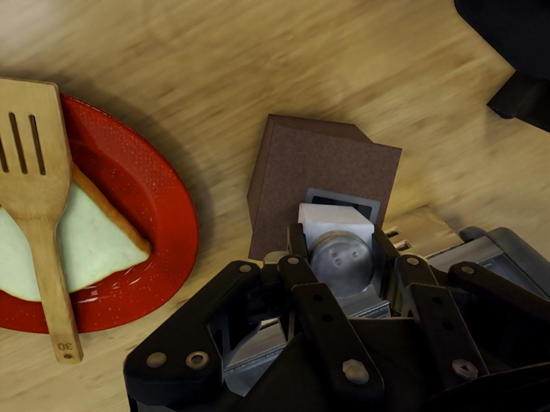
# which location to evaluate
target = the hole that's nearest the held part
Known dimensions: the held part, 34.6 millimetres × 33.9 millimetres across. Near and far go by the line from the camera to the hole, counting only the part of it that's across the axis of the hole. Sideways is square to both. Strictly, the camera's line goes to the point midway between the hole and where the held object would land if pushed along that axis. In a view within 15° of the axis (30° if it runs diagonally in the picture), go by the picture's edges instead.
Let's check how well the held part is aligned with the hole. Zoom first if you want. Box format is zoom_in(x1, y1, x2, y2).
zoom_in(280, 140, 440, 300)
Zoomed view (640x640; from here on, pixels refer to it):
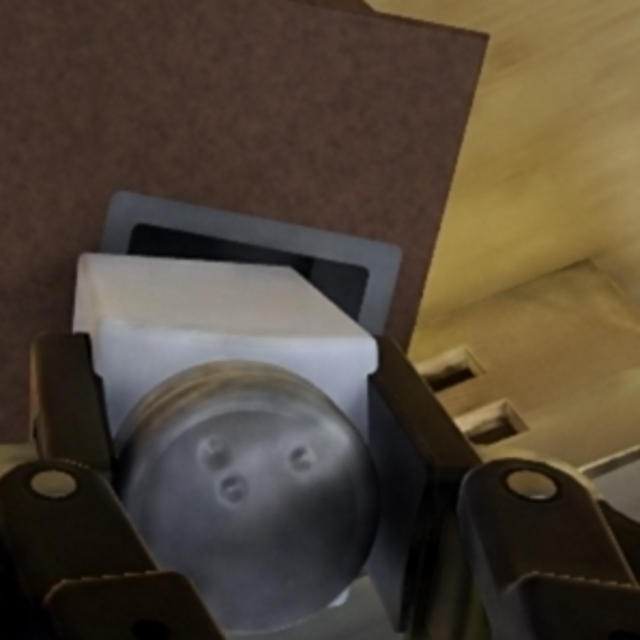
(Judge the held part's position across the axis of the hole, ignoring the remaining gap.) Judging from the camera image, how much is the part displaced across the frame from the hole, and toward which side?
6.9 mm toward the left
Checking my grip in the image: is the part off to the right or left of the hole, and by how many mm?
Left, 6.9 mm
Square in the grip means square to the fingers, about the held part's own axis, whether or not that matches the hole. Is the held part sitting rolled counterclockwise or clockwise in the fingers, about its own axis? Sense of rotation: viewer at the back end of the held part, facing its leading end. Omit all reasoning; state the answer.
clockwise
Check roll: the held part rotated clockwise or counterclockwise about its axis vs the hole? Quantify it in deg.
counterclockwise, 7°
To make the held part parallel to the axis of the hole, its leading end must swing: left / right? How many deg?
0°
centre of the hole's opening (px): [225, 362]
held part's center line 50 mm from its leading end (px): [223, 465]
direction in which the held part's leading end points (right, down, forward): [0.03, -0.17, 0.98]
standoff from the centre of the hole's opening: 2.0 mm
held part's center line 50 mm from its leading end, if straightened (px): [227, 465]
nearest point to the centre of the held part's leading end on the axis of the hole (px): [227, 365]
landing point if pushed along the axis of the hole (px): [174, 362]
